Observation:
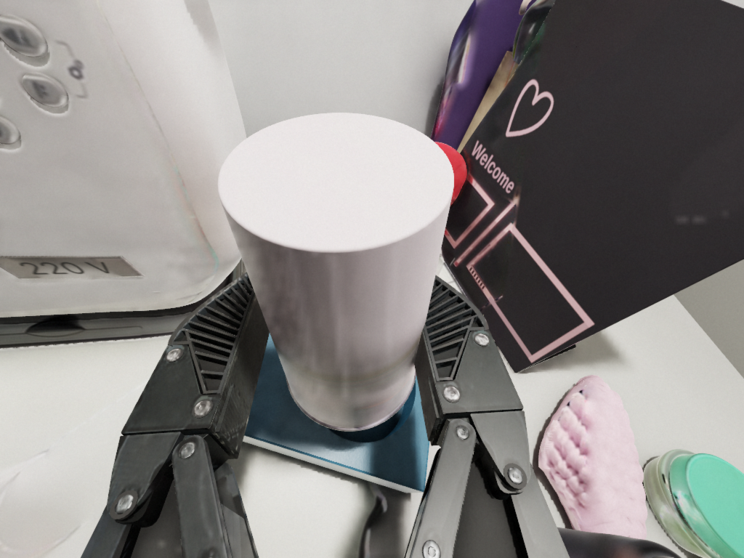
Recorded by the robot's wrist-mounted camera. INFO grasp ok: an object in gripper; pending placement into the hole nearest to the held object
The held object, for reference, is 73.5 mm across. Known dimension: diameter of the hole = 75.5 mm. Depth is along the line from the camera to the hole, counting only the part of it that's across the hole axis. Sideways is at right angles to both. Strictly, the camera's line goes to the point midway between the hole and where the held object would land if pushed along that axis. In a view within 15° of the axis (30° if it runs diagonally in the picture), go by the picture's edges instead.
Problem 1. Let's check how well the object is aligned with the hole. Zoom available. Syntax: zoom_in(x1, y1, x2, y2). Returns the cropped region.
zoom_in(160, 90, 610, 540)
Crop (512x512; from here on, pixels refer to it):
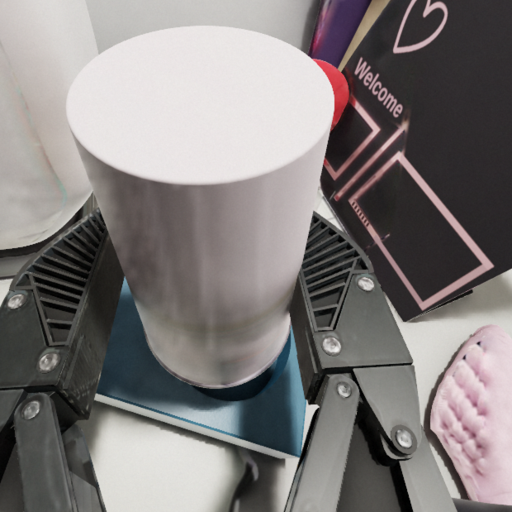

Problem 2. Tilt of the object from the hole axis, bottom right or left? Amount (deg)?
Right, 11°

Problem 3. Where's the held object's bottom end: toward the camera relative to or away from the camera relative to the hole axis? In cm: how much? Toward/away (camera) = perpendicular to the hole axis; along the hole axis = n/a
Toward, 0.80 cm

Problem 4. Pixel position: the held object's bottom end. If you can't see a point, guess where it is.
(217, 306)

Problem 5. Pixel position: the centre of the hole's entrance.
(230, 328)

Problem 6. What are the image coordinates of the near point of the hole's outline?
(195, 390)

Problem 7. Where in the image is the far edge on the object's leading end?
(251, 249)

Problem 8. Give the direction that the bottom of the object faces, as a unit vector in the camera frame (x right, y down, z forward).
[-0.02, 0.60, 0.80]

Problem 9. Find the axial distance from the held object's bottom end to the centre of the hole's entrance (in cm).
3.63 cm

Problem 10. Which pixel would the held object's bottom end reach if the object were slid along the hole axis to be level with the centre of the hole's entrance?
(206, 328)

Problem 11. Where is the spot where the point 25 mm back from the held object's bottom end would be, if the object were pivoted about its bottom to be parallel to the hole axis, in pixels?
(228, 285)

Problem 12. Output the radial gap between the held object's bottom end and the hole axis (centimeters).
1.43 cm
